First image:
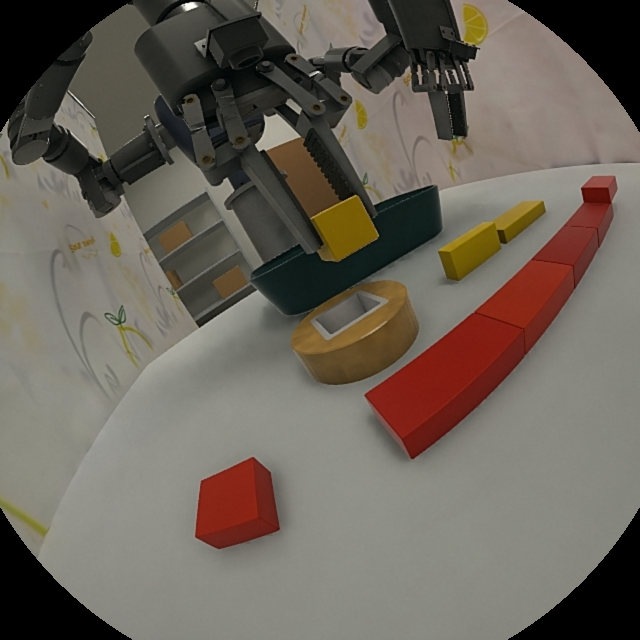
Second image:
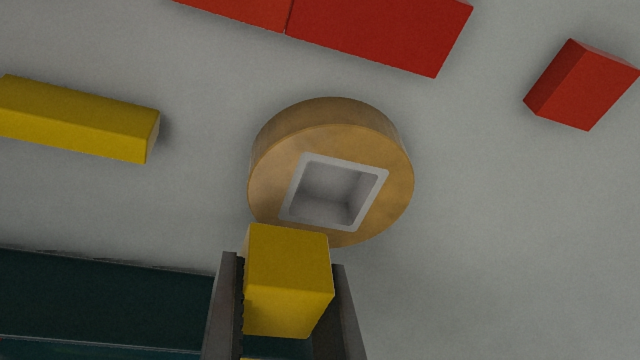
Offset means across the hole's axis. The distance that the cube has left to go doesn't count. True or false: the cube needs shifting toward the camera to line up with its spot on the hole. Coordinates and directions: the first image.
True

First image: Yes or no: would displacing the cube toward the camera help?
Yes

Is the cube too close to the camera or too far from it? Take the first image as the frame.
Too far

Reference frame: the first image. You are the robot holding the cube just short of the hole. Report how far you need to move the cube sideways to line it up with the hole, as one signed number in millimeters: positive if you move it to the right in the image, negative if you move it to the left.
-18.1 mm

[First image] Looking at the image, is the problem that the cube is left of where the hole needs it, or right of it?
It's right of it.

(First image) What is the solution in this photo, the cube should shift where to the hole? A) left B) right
A
